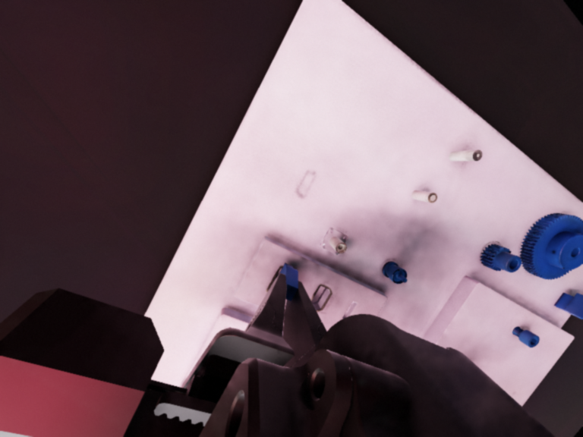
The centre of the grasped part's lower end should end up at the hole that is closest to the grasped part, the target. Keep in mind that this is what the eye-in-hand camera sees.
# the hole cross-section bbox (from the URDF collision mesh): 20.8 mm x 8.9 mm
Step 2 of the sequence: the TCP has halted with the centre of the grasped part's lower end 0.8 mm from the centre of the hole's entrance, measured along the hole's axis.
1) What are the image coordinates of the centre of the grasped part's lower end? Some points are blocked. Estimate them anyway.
(283, 274)
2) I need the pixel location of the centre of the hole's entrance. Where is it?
(279, 281)
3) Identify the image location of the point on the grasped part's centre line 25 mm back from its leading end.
(288, 291)
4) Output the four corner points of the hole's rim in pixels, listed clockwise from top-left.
(281, 267), (291, 271), (278, 294), (268, 290)
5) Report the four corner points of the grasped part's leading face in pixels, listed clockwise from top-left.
(284, 262), (292, 266), (281, 286), (273, 283)
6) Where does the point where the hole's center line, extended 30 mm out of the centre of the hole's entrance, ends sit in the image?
(285, 303)
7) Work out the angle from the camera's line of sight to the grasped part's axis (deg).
26°
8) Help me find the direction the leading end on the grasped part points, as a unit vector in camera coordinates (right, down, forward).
[-0.17, -0.20, 0.96]
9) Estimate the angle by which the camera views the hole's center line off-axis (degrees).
28°
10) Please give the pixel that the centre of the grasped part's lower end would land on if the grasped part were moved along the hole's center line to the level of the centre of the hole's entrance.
(282, 274)
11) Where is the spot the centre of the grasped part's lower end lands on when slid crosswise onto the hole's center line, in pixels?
(280, 281)
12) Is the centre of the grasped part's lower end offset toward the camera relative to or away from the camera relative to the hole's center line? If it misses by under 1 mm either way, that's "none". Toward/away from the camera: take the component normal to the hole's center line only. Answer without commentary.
toward
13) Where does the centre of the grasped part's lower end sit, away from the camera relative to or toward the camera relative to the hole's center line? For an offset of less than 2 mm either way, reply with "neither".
toward
